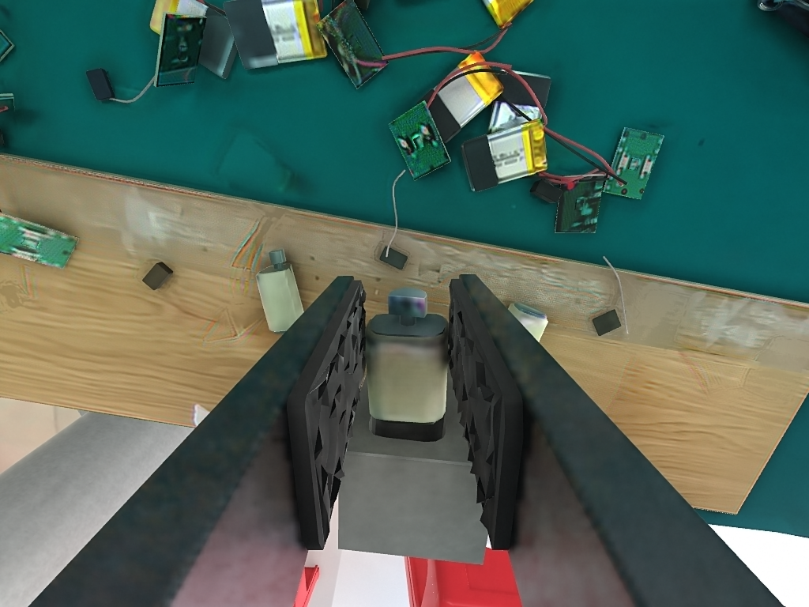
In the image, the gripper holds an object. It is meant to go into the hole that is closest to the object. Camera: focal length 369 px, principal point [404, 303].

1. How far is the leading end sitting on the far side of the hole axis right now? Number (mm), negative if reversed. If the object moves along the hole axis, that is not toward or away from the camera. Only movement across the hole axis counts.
-2.1
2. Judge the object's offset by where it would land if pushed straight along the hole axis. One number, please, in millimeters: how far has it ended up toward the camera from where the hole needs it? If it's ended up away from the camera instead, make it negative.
+2.1 mm
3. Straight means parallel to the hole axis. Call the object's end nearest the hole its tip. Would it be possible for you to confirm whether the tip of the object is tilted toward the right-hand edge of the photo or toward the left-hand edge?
It is tilted toward the right-hand edge.
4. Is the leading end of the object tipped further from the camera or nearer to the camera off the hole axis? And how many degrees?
further, 6°
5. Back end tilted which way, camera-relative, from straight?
Toward the camera.
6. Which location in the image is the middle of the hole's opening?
[408, 423]
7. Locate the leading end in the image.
[407, 410]
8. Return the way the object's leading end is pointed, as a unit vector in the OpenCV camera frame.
[0.01, 0.92, 0.40]
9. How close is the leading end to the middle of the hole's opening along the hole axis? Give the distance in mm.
5.5 mm
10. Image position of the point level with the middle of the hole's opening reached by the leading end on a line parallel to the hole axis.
[406, 427]
